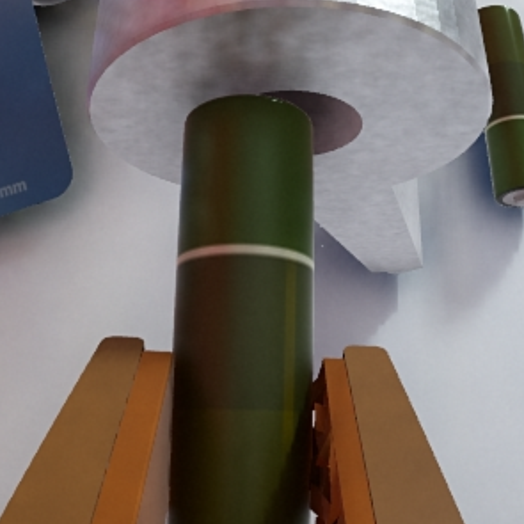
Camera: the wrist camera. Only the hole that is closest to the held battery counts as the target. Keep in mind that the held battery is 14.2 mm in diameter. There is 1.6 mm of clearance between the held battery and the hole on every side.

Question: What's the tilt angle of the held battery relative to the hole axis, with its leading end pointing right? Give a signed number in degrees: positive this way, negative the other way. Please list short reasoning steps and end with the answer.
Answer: Leading end at [249, 111]
30 mm back along its center line: [242, 382]
If it were straight, that would be at [246, 382]
The difference has a component of 4.4 px left
At about 10.02 px/mm, that's 4.4 / 10.02 = 0.4 mm
Its tail end leans asin(0.4 / 30) = 1° that way, so its leading end points right
So: 1
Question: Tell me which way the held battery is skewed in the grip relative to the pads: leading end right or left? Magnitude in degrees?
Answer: Left, 1 deg
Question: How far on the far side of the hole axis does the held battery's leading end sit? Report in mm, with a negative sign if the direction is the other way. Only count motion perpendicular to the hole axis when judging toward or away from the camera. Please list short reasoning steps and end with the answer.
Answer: Leading end at [249, 111], hole at [289, 127]
Gap along the axis ≈ 0.8 mm
Pushed straight in, it lands at [249, 104]
Its miss has a component of 22.3 px to the near side
Scale that way ≈ 4.07 px/mm
Offset = 22.3 / 4.07 = 5.5 mm
So: -5.5
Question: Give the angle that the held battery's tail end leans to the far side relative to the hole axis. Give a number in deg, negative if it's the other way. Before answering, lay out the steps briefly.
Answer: Leading end at [249, 111]
30 mm back along its center line: [242, 382]
If it were straight, that would be at [246, 382]
The difference has a component of 0.5 px to the far side
At about 1.07 px/mm, that's 0.5 / 1.07 = 0.5 mm
Its tail end leans asin(0.5 / 30) = 1° that way, so its leading end points to the near side
So: 1
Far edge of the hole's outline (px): [288, 157]
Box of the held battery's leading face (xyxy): [190, 81, 307, 136]
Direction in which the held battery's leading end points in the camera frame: [0.02, -0.98, 0.18]
